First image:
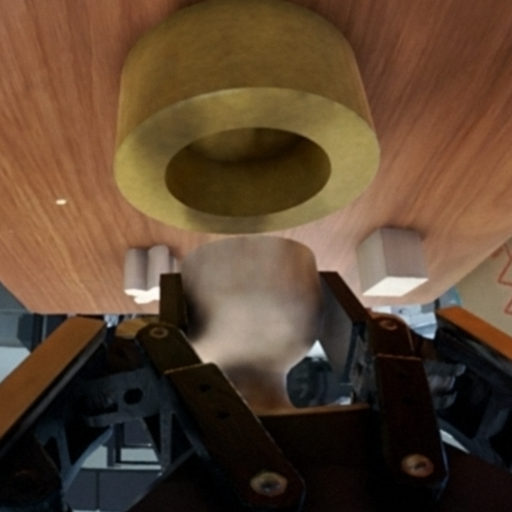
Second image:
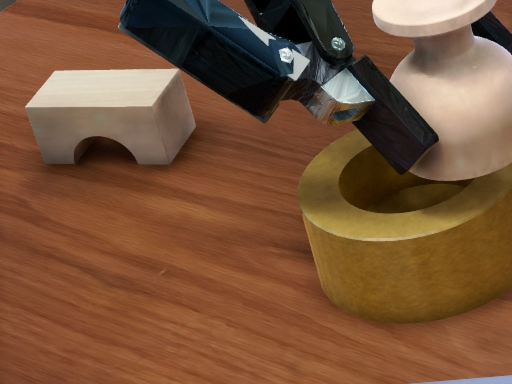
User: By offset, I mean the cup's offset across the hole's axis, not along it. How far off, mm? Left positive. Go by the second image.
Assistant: -21.3 mm
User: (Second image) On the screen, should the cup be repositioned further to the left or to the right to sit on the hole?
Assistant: It should be repositioned further to the left.
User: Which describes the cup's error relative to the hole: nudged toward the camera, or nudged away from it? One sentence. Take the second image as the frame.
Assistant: It's nudged toward the camera.
